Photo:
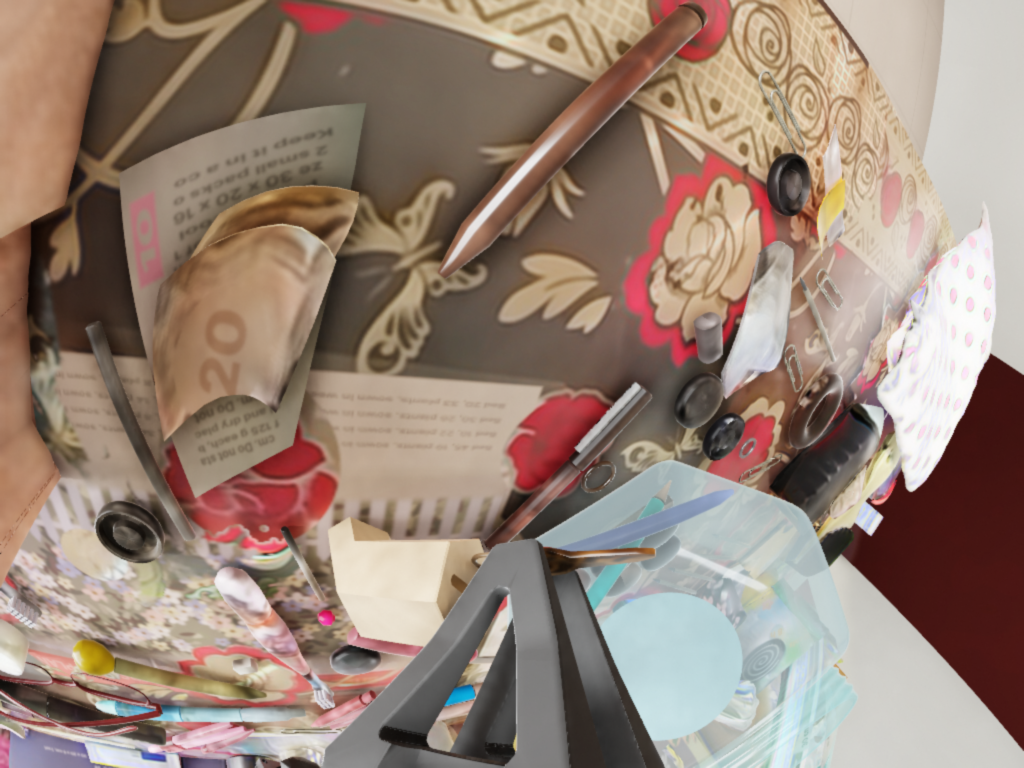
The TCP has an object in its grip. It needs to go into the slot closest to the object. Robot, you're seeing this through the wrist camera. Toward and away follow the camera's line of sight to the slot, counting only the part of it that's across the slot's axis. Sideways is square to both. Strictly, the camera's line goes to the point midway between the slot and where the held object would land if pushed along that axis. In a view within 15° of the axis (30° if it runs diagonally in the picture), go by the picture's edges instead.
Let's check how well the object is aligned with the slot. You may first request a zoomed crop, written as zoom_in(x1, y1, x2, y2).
zoom_in(350, 360, 720, 730)
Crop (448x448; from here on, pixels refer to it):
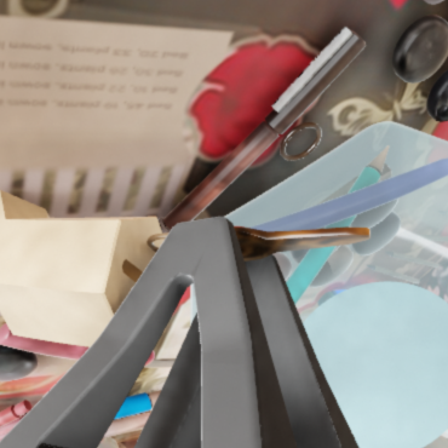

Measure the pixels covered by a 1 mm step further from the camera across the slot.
1.9

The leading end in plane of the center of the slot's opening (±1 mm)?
Yes

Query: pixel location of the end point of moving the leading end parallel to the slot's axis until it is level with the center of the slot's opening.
(149, 246)

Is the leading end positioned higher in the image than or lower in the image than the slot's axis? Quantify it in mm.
9 mm higher

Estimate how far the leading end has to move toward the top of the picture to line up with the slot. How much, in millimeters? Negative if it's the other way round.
-9

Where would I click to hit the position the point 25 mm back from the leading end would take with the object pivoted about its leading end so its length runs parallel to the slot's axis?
(242, 244)

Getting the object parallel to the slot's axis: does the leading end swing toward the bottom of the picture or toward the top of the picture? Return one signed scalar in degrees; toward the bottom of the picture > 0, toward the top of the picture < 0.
0

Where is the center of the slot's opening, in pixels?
(144, 281)

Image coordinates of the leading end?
(149, 246)

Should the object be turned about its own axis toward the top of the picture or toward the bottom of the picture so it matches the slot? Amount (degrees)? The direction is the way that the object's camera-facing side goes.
2 degrees up

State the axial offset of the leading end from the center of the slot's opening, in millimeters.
0

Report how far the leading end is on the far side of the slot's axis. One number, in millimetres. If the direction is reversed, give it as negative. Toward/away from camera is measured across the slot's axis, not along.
3

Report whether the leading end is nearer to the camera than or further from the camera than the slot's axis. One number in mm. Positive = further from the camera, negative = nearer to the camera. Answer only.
3
